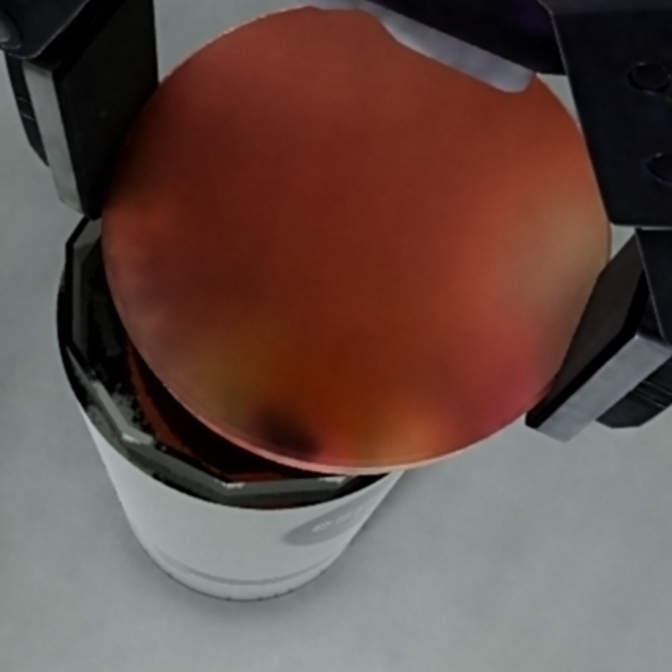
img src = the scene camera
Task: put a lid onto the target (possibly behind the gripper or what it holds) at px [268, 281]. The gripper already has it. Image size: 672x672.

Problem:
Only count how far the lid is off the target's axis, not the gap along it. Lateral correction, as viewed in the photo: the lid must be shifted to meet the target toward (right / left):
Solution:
Left
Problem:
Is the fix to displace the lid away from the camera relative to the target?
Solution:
No
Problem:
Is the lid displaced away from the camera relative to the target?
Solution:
Yes
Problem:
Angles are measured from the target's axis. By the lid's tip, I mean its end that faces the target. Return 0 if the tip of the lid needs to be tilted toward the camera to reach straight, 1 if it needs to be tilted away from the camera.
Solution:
0
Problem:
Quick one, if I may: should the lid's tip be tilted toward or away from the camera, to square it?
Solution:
Toward
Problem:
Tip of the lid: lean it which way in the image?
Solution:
Left
